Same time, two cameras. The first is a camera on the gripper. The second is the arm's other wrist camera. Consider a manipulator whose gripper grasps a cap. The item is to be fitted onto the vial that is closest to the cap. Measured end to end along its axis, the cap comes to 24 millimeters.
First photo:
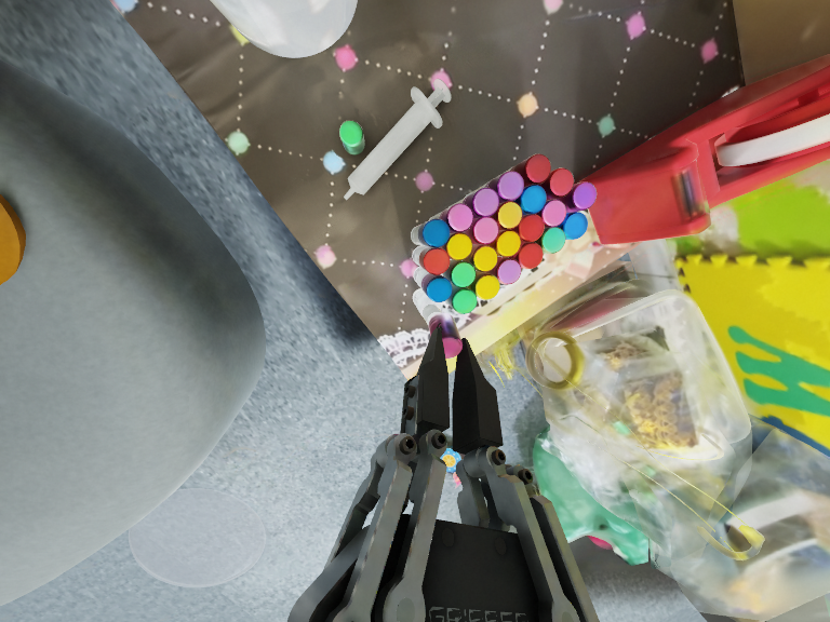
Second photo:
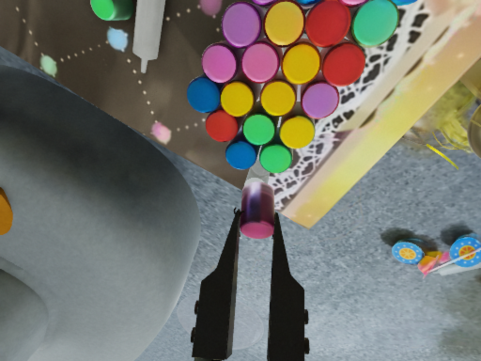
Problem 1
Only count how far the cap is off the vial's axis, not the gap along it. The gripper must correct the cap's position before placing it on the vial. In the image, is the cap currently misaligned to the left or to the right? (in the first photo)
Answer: To the right
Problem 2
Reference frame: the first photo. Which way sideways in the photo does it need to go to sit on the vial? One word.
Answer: left
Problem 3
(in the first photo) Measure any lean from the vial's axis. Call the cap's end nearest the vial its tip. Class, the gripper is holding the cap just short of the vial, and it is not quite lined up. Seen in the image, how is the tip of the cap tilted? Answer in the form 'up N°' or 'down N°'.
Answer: up 19°
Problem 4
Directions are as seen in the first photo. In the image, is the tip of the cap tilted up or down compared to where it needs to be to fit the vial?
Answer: up
